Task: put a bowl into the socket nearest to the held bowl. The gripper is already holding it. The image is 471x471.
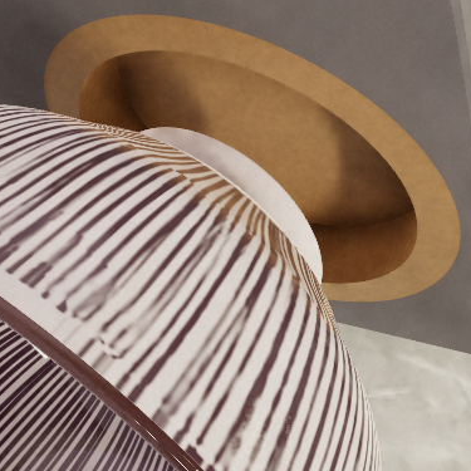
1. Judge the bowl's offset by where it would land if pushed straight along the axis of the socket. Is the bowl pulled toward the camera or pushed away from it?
pushed

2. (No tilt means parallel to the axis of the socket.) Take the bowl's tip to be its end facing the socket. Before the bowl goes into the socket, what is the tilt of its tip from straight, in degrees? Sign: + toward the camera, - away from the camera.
-9°

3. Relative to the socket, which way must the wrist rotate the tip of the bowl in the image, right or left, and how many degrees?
Left, 11 degrees

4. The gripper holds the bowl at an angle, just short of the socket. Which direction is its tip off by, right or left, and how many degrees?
Right, 11 degrees
